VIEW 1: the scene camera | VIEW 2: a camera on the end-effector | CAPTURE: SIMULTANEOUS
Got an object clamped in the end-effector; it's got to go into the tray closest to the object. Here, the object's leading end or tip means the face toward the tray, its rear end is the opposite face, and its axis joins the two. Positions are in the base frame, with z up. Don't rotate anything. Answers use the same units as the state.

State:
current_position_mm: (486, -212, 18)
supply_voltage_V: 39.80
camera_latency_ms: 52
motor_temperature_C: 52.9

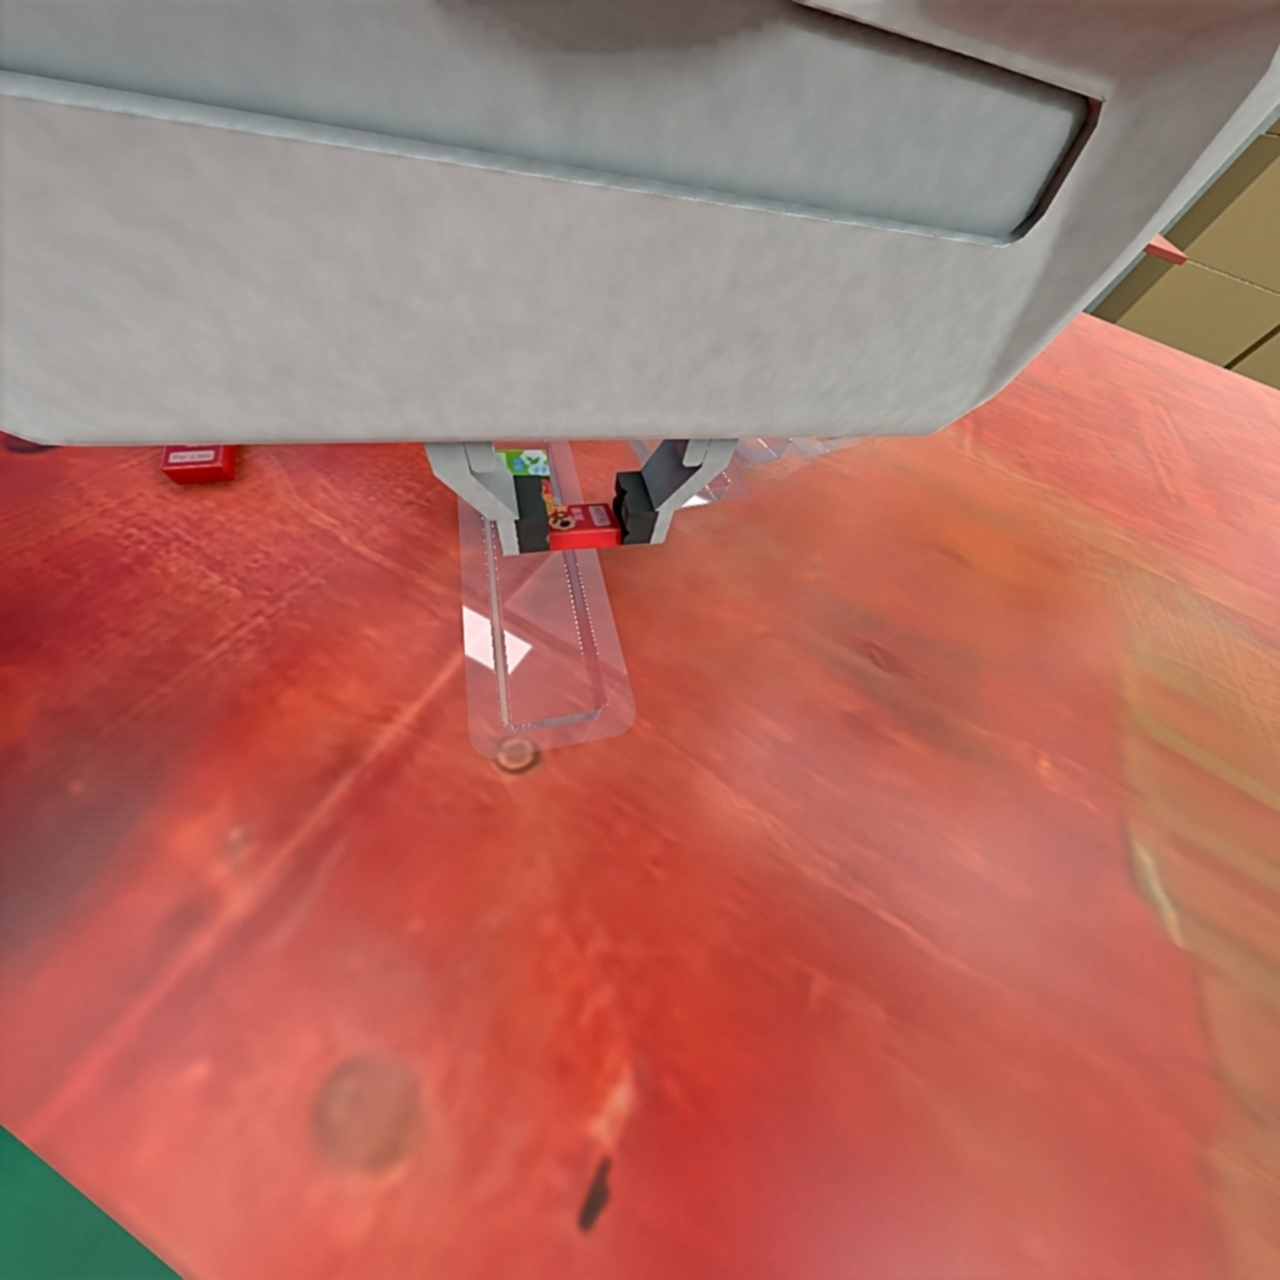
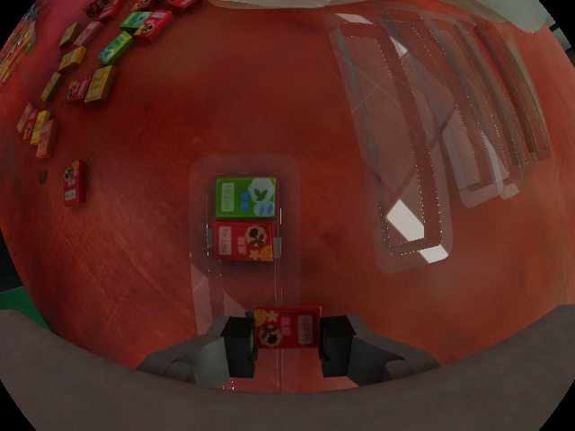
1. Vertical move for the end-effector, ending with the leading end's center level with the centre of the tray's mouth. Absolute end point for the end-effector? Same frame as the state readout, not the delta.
(486, -212, 13)
